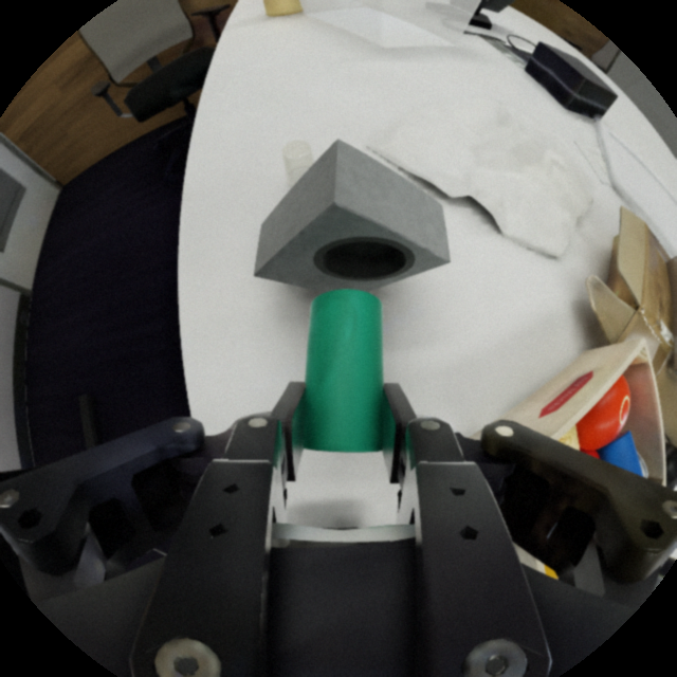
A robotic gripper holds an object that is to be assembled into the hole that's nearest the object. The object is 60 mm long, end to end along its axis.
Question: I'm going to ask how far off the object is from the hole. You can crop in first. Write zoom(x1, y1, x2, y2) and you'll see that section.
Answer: zoom(130, 180, 460, 510)
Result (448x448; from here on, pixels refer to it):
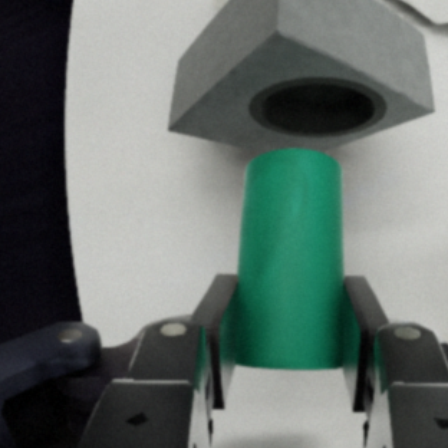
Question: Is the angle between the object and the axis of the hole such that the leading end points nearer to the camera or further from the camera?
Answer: further
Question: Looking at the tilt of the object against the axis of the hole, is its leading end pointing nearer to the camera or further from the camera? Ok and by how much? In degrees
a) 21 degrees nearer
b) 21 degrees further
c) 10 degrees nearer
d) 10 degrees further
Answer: d
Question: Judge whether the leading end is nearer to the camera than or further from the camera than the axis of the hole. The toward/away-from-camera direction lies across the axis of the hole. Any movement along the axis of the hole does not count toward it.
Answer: further
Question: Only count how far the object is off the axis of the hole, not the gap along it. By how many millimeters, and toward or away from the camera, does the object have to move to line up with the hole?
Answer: 5 mm toward the camera.
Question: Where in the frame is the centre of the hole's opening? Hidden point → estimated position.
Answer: [317, 112]
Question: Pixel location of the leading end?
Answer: [293, 171]
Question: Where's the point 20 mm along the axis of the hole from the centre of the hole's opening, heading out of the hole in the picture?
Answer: [317, 171]
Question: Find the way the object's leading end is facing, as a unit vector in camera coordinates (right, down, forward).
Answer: [0.03, -0.94, 0.35]
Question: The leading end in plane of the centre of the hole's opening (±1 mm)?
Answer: no
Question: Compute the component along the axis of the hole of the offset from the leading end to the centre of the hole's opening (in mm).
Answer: 18 mm
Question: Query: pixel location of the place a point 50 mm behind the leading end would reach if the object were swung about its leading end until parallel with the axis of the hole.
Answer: [289, 330]
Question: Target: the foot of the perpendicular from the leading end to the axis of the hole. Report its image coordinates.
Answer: [317, 166]
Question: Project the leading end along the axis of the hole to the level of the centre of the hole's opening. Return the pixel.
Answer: [295, 118]
